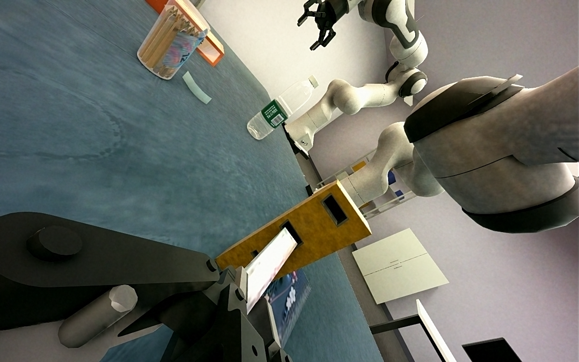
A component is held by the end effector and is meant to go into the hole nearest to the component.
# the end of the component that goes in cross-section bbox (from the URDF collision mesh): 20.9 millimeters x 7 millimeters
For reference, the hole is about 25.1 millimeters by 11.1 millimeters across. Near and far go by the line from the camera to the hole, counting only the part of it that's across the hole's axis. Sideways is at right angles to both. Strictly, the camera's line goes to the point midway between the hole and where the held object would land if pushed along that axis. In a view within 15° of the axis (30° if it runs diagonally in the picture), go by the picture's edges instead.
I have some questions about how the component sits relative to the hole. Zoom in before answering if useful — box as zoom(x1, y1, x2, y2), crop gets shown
zoom(210, 190, 330, 310)
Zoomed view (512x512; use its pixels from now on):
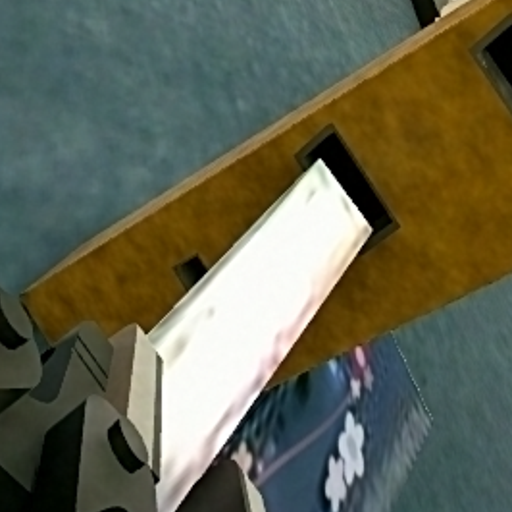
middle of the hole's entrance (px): (345, 190)
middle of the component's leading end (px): (337, 198)
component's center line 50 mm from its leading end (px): (182, 389)
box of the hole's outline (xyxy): [301, 132, 392, 247]
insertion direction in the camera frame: [0.30, -0.14, 0.94]
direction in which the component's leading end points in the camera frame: [0.52, -0.39, 0.76]
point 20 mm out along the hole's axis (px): (317, 233)
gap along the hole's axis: 5.1 mm
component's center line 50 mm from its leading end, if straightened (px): (242, 344)
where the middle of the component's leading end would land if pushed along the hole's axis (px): (344, 188)
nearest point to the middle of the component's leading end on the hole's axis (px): (339, 200)
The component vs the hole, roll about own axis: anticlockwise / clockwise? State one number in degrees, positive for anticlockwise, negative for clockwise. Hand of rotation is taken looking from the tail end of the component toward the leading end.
-1
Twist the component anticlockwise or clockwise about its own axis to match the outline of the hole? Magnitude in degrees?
anticlockwise, 1 degree
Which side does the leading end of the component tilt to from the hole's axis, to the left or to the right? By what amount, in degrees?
right, 5 degrees
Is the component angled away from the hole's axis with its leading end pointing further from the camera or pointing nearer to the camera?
nearer
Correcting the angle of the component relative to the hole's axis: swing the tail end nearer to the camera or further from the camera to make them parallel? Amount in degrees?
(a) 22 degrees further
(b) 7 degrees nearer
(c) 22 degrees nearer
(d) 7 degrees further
c
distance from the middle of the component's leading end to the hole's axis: 0.5 mm
